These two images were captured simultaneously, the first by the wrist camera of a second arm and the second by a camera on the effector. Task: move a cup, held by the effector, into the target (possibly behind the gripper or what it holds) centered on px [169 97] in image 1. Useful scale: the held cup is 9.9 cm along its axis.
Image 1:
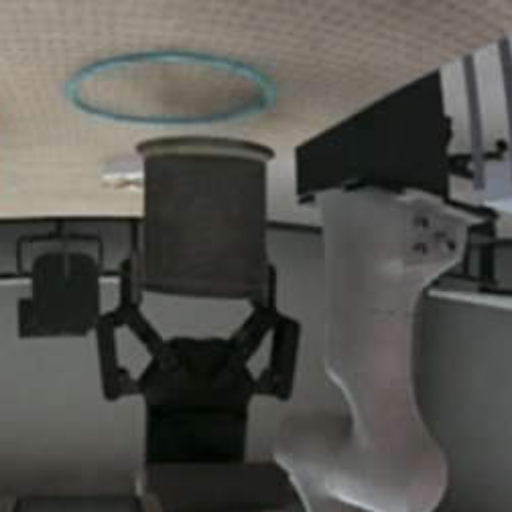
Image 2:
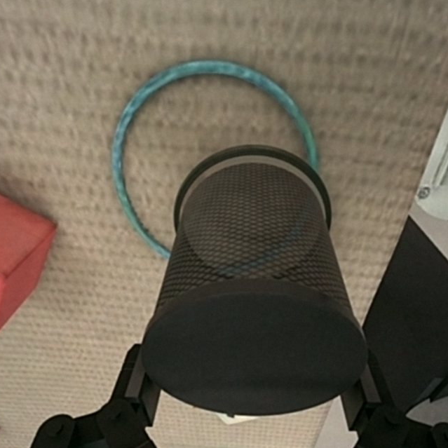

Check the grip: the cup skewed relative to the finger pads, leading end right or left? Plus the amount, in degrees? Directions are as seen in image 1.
0°
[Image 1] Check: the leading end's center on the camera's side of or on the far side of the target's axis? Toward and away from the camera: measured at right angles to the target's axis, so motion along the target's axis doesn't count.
far side
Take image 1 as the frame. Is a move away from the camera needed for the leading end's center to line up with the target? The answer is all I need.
no
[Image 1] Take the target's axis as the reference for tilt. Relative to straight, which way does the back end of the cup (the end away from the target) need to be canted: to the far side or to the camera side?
Camera side
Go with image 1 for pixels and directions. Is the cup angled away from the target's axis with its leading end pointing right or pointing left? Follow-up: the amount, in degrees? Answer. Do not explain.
right, 1°
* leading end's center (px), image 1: [205, 147]
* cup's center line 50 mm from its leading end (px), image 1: [204, 219]
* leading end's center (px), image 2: [251, 225]
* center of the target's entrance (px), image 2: [215, 191]
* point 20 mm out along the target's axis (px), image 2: [212, 203]
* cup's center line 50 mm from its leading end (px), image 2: [251, 283]
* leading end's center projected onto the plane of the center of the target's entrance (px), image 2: [251, 203]
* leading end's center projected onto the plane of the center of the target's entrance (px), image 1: [203, 103]
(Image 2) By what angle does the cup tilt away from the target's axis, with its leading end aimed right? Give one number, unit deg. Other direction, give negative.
-1
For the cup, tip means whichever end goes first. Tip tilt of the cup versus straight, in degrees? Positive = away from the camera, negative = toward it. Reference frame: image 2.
-7°
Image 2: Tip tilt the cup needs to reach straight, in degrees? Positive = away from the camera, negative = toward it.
+7°
